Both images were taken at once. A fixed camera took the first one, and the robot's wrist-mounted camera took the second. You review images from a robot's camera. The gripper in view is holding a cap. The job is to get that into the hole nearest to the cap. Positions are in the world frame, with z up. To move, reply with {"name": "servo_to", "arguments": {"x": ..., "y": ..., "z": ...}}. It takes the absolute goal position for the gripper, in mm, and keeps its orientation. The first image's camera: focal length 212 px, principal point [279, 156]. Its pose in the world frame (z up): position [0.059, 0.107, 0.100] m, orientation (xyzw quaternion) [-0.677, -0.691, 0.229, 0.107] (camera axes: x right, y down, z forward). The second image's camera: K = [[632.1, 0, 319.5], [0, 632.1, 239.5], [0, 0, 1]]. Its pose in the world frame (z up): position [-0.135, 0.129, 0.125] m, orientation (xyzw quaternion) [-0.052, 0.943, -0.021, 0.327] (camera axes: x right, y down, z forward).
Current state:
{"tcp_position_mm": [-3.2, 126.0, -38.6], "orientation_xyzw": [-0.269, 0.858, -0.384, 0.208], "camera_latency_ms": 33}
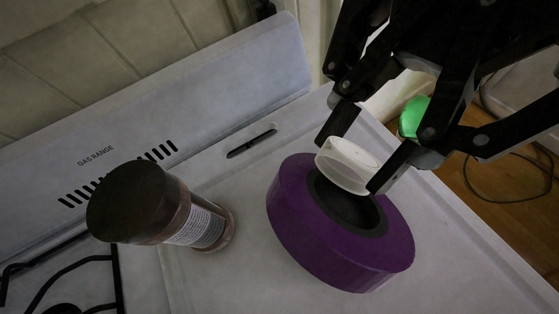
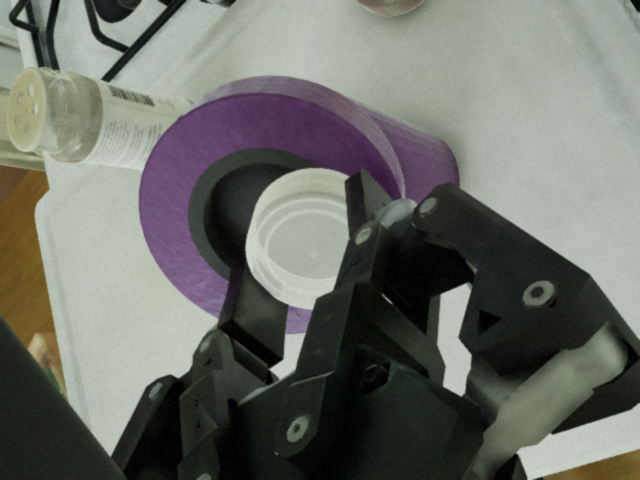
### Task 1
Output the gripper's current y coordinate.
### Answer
126.0 mm
